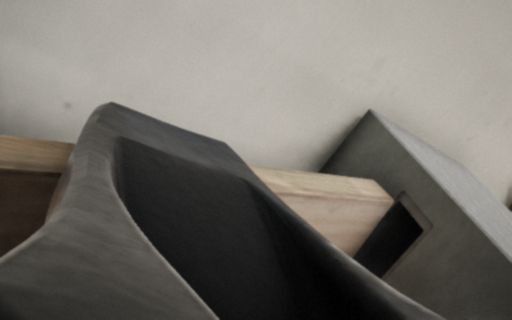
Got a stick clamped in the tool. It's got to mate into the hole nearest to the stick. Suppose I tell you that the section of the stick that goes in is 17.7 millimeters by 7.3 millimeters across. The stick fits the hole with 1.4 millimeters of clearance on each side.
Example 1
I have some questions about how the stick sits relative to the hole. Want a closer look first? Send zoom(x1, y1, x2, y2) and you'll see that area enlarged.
zoom(200, 60, 460, 320)
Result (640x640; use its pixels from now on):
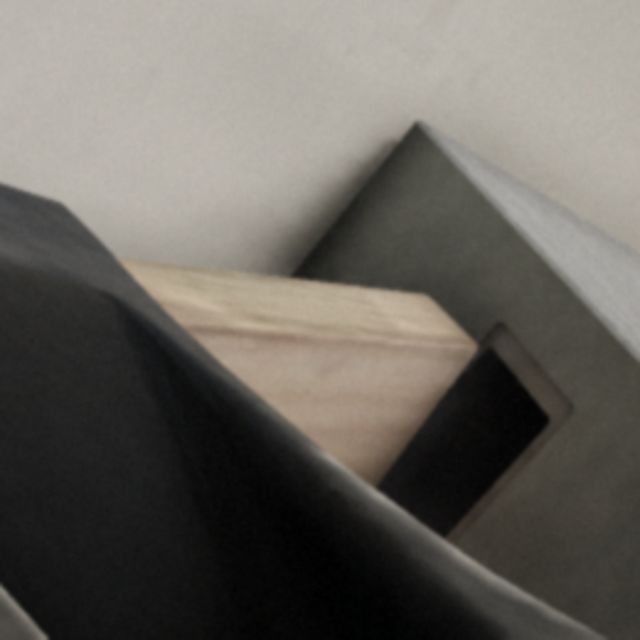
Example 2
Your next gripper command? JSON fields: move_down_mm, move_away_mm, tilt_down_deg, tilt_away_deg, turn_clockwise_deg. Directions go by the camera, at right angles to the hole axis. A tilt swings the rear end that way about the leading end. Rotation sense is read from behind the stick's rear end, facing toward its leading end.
{"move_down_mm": 4.2, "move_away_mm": -6.0, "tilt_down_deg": -13, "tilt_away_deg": 12, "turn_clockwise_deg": 1}
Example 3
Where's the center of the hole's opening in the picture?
[440, 470]
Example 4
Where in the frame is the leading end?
[398, 398]
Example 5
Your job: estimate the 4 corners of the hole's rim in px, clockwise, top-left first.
[490, 344], [552, 420], [390, 597], [341, 514]
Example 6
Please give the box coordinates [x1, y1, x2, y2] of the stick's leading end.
[320, 293, 482, 501]
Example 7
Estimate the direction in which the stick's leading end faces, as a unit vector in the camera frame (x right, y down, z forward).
[0.72, 0.09, 0.69]
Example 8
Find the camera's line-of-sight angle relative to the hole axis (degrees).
43
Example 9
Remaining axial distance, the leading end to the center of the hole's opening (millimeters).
2.0 mm
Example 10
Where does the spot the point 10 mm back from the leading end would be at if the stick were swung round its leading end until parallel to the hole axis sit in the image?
[318, 362]
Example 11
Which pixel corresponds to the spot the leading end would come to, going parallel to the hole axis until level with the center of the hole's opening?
[413, 404]
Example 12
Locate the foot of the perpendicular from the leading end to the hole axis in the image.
[425, 464]
